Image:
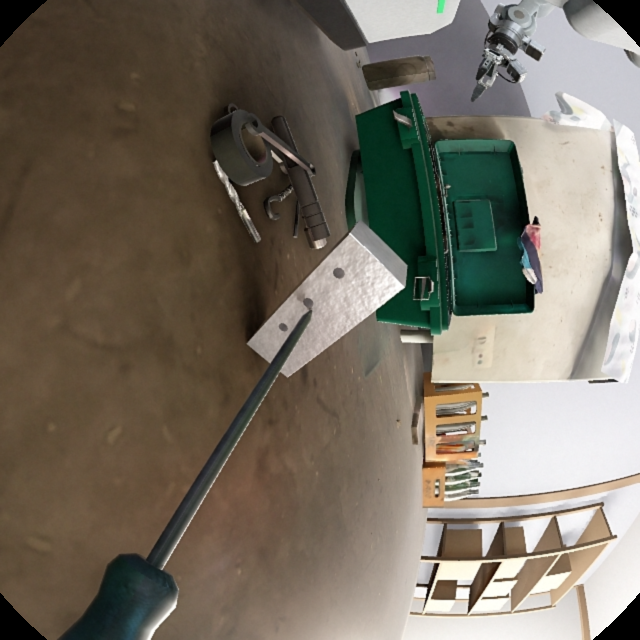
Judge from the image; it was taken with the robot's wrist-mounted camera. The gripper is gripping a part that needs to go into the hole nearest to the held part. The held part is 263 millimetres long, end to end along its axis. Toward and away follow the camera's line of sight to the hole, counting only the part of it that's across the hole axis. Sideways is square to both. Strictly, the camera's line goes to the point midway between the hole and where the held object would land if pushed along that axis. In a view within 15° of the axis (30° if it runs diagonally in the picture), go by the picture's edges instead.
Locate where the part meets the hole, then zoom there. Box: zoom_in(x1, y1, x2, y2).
zoom_in(250, 270, 350, 370)
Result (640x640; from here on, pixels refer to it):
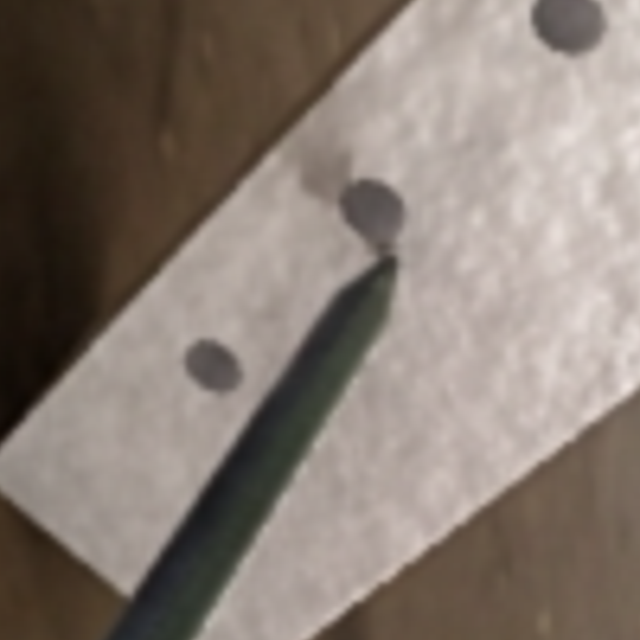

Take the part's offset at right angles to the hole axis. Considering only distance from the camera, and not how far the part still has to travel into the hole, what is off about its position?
It is too far from the camera

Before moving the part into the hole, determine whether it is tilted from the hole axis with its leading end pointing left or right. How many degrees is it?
right, 0.6°

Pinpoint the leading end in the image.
(390, 263)

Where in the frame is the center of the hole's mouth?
(373, 209)

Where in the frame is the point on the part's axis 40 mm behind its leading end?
(218, 532)

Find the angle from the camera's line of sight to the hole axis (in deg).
36.7°

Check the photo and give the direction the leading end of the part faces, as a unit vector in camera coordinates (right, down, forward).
[0.31, -0.54, 0.79]

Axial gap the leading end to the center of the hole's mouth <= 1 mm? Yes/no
yes

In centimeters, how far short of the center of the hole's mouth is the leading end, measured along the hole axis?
0.0 cm

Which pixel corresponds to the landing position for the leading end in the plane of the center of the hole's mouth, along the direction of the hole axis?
(391, 261)

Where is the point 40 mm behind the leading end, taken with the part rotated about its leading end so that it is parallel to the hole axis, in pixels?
(222, 536)

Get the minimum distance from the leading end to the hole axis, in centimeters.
0.6 cm
